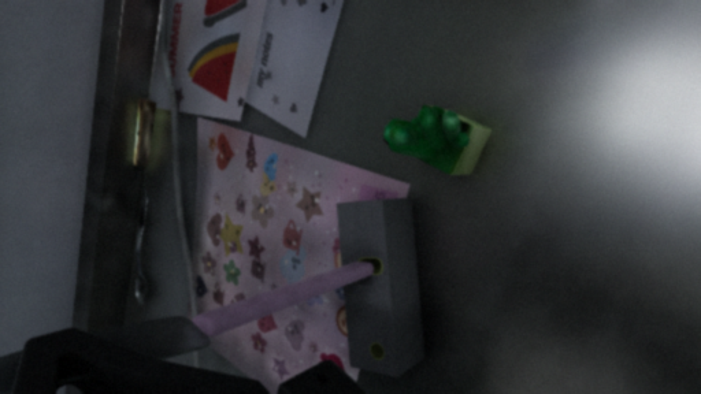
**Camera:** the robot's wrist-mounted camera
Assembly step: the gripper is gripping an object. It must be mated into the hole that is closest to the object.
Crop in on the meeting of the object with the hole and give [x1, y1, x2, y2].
[270, 210, 410, 350]
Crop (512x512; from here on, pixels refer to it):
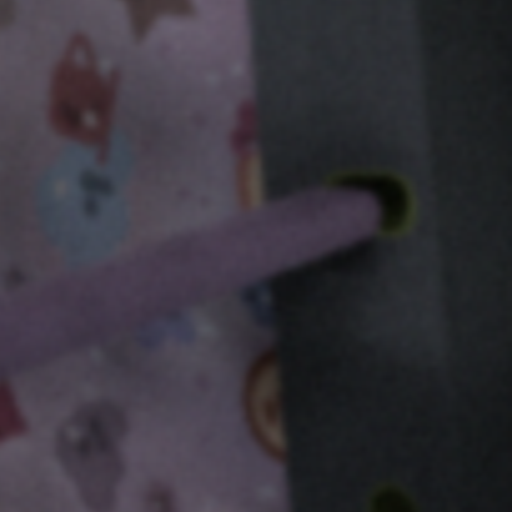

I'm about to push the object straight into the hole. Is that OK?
Not yet. Tilt the object's rear end 2° nearer to the camera, pivoting on its leading end. Shift the object 1.9 mm nearer to the camera. Then push it straight in.
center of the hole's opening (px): [367, 203]
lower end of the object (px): [351, 208]
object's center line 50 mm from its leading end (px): [128, 287]
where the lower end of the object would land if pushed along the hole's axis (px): [358, 206]
